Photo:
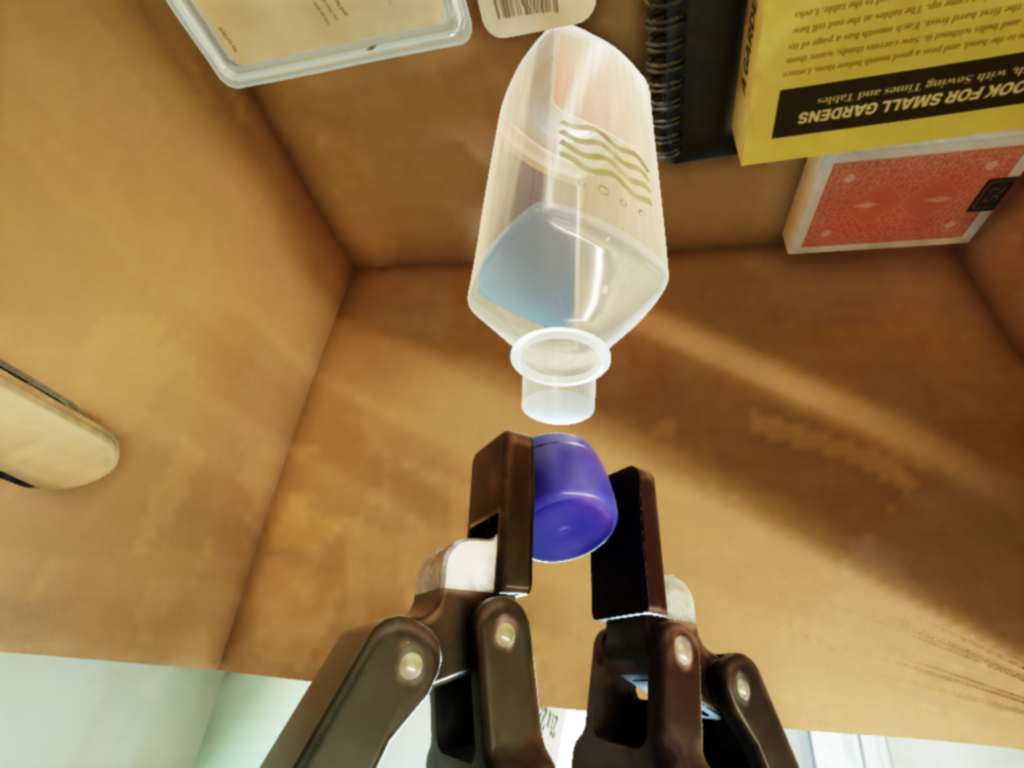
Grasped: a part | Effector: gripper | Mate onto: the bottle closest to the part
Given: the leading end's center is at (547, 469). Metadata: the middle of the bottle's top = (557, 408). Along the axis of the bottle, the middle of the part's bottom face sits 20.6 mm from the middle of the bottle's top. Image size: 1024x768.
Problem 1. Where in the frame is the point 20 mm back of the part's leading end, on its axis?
(563, 525)
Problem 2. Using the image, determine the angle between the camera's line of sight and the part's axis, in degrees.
48°
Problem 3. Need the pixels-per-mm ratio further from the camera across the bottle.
1.5
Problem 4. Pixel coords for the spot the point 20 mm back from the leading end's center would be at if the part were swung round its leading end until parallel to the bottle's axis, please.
(543, 539)
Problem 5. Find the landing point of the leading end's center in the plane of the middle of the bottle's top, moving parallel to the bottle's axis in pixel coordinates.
(550, 408)
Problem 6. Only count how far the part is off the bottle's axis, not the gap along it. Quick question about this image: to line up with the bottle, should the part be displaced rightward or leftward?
It should be displaced rightward.
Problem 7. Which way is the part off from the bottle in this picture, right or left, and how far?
Left, 2.2 mm
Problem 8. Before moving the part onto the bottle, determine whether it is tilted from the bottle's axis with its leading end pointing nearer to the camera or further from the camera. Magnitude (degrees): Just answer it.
Further, 22°
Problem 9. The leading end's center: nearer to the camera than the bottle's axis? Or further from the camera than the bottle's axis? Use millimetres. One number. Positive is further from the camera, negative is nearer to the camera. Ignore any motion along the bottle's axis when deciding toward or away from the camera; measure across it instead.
0.0
